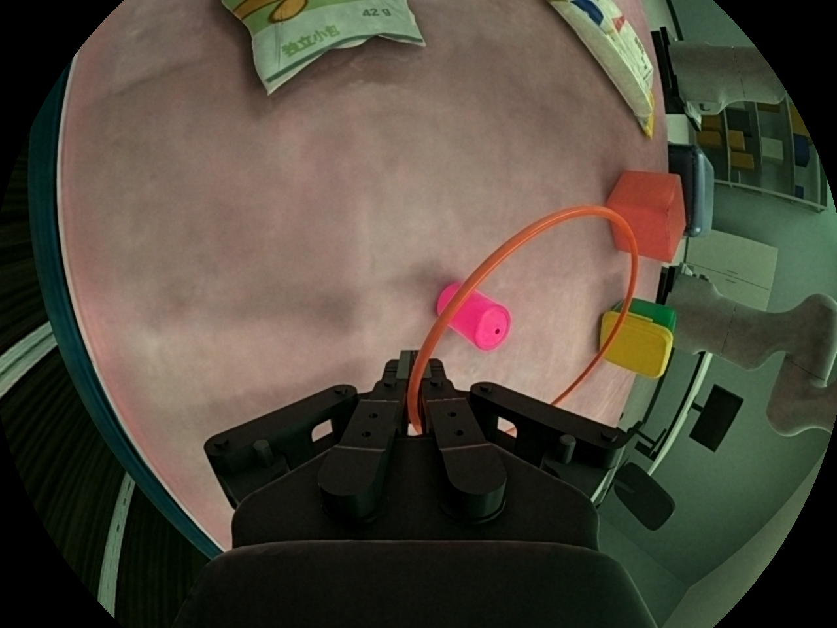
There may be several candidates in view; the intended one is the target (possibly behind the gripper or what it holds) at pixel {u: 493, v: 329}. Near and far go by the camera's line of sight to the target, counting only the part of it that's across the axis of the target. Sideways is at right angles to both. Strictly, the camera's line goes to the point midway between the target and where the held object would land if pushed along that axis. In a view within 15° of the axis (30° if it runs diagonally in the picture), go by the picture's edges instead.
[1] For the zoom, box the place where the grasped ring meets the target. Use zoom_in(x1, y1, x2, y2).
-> zoom_in(320, 70, 790, 540)
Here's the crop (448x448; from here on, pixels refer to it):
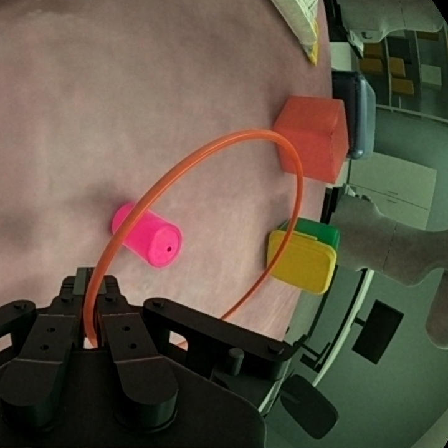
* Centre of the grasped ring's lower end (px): (214, 266)
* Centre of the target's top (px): (165, 247)
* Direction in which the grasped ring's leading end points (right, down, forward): [-0.39, -0.55, 0.74]
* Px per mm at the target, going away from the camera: 1.1
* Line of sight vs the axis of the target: 46.8°
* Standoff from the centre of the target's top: 35.9 mm
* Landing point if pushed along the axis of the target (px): (170, 243)
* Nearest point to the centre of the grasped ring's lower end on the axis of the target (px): (209, 271)
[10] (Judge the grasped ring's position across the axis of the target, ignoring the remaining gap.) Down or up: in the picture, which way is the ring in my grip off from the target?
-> up
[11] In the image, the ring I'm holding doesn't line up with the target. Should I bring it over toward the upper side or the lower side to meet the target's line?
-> lower
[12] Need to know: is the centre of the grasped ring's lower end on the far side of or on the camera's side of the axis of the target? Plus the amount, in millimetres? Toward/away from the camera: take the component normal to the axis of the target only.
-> Far side, 2.0 mm
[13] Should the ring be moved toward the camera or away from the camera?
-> toward the camera
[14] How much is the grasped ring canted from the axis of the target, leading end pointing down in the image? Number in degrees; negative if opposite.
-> -13.8
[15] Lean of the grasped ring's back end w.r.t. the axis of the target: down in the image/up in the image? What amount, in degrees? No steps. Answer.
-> Down, 13.8°
